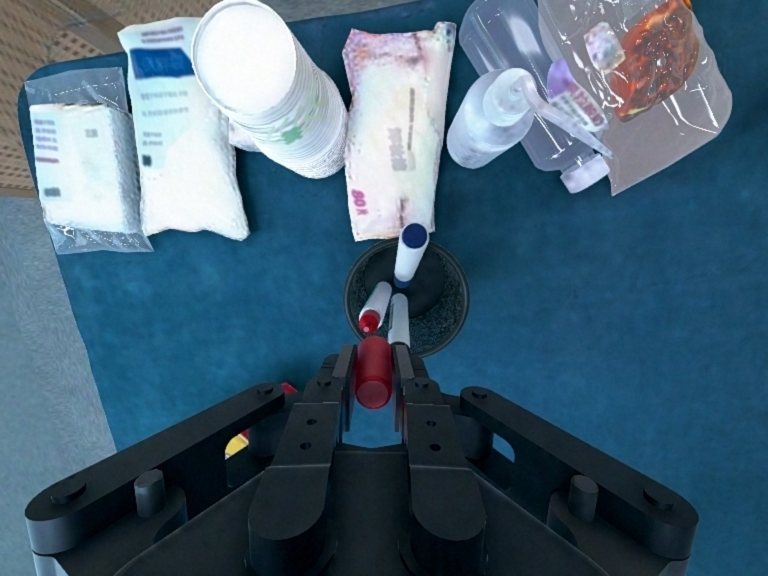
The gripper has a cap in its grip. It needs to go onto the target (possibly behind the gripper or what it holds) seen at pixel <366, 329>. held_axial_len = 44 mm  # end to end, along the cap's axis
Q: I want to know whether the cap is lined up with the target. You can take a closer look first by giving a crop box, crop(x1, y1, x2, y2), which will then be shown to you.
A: crop(340, 300, 440, 400)
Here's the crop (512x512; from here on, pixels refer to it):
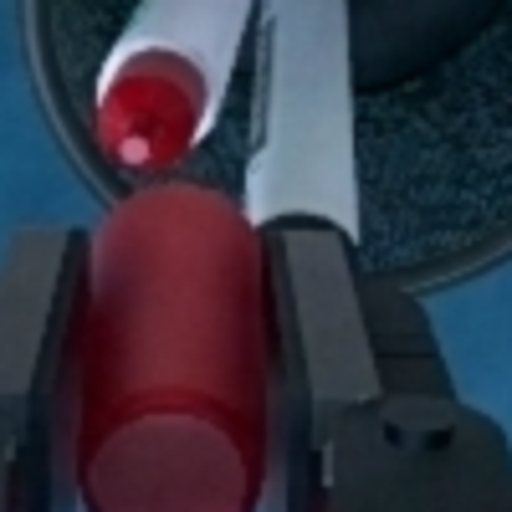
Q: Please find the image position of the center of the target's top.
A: [135, 150]
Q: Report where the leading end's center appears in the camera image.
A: [177, 265]
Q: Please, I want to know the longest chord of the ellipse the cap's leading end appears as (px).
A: 174
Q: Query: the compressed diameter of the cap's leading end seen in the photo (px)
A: 163
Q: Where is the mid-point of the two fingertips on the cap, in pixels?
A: [174, 360]
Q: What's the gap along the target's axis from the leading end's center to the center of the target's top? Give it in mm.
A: 28.9 mm
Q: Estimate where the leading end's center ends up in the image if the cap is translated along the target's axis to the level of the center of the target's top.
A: [195, 172]
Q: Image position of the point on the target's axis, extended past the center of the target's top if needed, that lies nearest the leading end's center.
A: [107, 239]
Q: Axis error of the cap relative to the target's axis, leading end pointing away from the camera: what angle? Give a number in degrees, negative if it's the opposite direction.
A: 1
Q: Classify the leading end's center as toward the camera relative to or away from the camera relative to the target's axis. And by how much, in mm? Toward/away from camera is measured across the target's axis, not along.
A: 0.9 mm away
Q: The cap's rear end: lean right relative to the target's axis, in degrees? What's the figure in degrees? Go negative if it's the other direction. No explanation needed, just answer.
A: 3
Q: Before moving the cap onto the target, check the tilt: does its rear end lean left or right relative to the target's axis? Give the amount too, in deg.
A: 3° right
